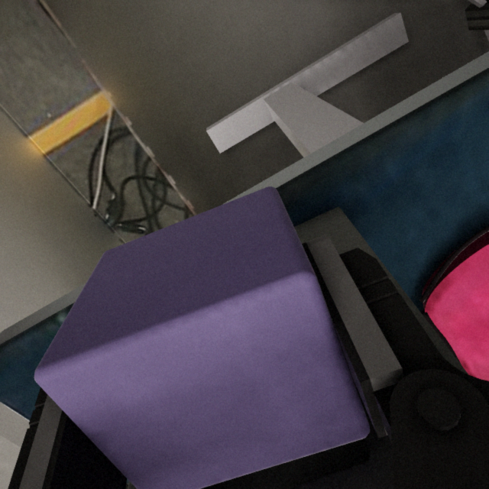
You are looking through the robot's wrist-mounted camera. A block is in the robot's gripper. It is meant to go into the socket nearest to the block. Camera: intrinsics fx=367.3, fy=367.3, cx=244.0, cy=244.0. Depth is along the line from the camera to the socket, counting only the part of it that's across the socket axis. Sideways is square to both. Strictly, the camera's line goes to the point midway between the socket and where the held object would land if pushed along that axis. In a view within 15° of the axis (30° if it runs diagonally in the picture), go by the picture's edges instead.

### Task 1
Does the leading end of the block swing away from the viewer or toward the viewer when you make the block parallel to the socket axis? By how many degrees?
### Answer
1 deg away

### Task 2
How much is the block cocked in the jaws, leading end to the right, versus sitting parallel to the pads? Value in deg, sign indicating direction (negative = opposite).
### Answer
0

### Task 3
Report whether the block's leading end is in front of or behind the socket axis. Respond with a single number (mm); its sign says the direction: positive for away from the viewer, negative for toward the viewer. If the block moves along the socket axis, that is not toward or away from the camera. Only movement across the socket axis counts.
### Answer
-7.1

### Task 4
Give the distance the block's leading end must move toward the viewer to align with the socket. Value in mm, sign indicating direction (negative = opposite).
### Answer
-7.1

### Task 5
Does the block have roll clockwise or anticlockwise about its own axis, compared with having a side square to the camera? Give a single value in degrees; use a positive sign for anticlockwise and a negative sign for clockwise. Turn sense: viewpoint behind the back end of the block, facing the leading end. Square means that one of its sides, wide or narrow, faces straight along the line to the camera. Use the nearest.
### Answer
-19
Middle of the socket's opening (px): (256, 411)
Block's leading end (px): (249, 391)
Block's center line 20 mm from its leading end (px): (221, 340)
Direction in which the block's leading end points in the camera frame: [0.37, 0.82, 0.44]
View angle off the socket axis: 40 deg
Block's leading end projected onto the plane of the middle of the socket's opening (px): (272, 422)
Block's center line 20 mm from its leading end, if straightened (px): (216, 346)
